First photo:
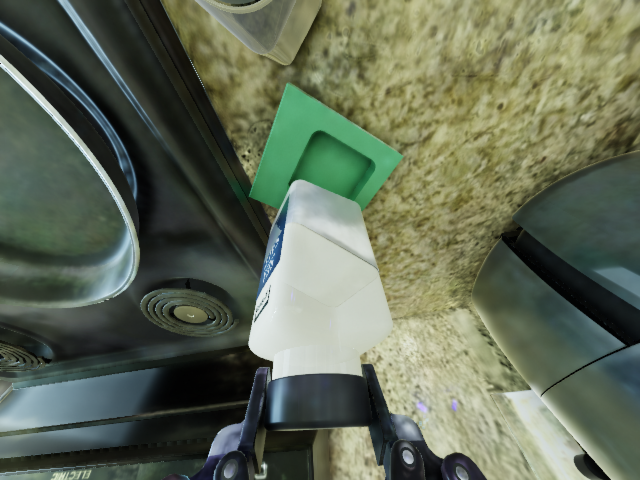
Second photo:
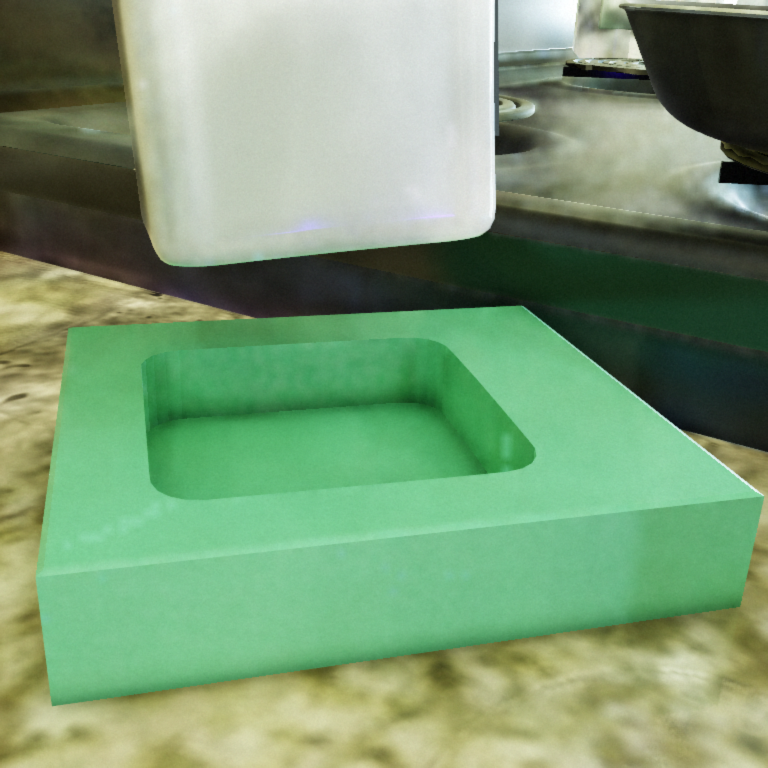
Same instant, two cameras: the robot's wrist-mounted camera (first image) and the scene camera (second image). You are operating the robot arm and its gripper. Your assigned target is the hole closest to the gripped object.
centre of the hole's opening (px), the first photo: (330, 179)
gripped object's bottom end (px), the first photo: (314, 216)
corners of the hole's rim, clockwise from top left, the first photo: (314, 125), (379, 163), (341, 218), (284, 193)
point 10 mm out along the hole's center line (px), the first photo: (330, 182)
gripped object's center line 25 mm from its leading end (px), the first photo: (314, 233)
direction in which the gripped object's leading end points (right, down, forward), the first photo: [-0.04, -0.73, 0.69]
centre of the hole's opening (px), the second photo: (324, 402)
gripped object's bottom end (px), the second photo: (307, 233)
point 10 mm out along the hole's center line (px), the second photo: (325, 361)
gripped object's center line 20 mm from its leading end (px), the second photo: (300, 149)
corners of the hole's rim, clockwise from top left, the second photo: (139, 352), (437, 335), (557, 466), (150, 506)
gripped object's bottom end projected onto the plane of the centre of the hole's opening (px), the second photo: (306, 348)
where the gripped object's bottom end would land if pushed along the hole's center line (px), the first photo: (313, 203)
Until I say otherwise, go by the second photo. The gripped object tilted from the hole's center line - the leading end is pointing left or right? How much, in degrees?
5° right
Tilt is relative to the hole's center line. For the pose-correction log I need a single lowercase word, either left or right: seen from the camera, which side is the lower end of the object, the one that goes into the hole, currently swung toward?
right
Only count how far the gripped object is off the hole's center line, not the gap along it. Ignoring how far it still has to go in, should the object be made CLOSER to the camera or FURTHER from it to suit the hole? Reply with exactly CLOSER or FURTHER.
CLOSER
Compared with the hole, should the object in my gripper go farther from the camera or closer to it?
It should go closer to the camera.
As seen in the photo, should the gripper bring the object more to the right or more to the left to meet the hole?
It should bring it more to the right.
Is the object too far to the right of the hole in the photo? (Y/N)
N
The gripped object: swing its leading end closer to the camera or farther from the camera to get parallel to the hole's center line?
farther
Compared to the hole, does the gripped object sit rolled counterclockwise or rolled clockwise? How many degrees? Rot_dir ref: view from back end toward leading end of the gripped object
1° counterclockwise
